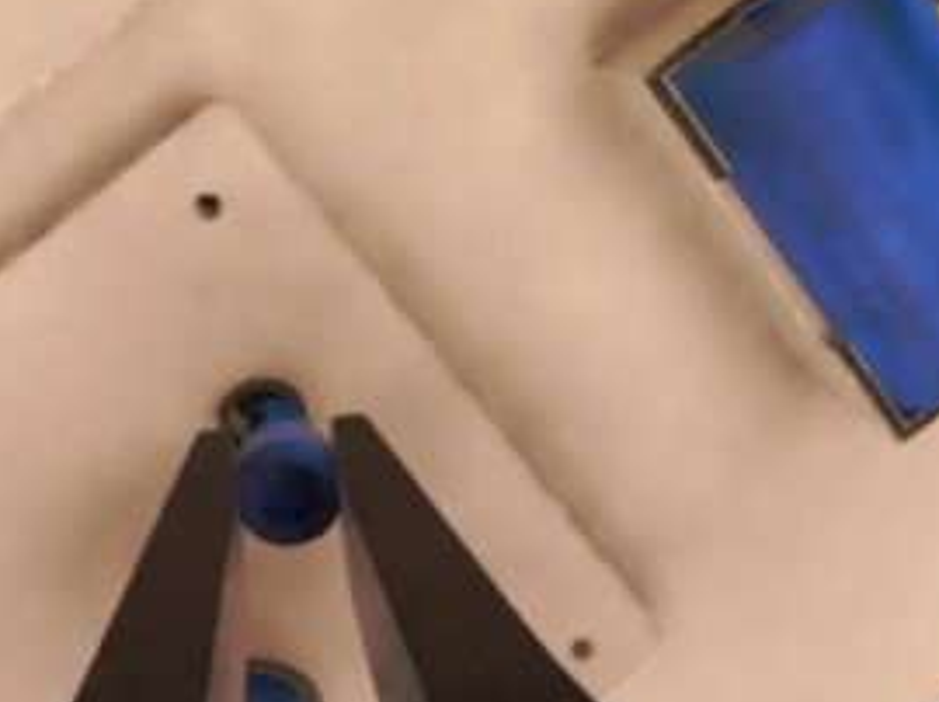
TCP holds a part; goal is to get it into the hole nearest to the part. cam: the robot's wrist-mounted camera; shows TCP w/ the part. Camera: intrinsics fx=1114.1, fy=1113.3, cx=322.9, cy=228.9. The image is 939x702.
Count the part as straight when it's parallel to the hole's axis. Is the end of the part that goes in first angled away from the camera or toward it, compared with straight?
away

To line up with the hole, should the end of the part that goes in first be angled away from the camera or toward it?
toward

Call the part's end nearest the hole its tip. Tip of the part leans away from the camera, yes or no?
Yes

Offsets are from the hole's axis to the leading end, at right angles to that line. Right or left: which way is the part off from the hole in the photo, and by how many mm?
Right, 2 mm
